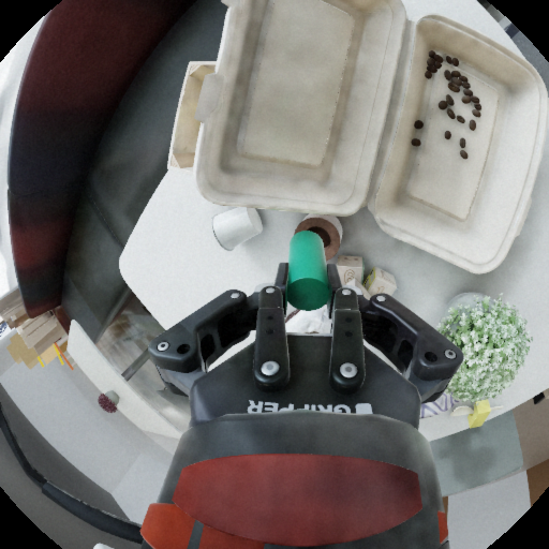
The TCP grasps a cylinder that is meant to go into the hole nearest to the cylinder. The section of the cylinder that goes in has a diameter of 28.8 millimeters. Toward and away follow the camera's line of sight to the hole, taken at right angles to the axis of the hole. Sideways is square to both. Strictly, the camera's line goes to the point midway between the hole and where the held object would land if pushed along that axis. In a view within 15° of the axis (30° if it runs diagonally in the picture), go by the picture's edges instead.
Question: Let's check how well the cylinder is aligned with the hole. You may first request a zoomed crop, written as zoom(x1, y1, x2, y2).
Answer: zoom(240, 170, 410, 340)
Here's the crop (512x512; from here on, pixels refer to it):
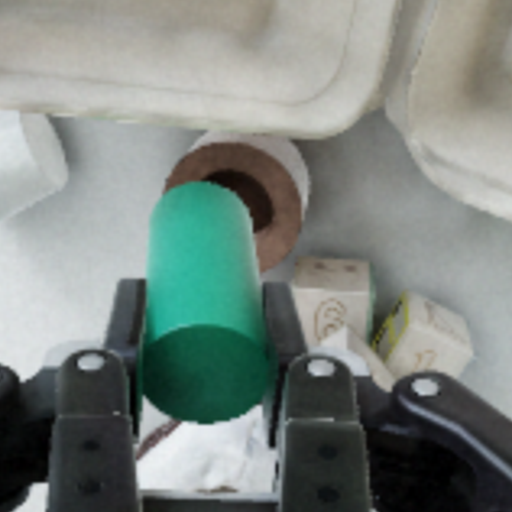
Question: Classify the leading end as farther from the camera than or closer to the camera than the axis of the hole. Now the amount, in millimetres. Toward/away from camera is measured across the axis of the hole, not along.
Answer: closer, 10.2 mm
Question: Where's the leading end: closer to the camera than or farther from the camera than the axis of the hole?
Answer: closer
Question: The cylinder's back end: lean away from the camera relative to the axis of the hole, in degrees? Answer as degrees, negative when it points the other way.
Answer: +4
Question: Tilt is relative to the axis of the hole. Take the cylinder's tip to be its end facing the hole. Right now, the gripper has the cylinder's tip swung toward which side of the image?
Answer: Left
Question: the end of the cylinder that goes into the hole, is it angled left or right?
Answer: left
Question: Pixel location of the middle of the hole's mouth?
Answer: (230, 212)
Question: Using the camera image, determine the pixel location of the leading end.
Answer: (200, 227)
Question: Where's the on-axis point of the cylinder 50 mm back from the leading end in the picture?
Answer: (202, 344)
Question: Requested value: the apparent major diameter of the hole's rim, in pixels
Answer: 88 px
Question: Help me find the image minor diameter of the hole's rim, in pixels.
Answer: 80 px
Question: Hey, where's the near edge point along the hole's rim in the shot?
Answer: (251, 175)
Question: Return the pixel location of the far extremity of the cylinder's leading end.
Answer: (177, 266)
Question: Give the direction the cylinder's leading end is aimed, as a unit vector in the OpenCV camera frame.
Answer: [0.10, -0.60, 0.79]
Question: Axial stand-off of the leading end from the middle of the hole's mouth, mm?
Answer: Hard to tell from this far: roughly 31 to 57 mm. A closer look would settle it.
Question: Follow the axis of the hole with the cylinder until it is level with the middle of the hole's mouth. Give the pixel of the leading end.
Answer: (229, 178)
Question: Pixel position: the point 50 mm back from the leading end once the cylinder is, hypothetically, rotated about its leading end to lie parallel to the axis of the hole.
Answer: (152, 307)
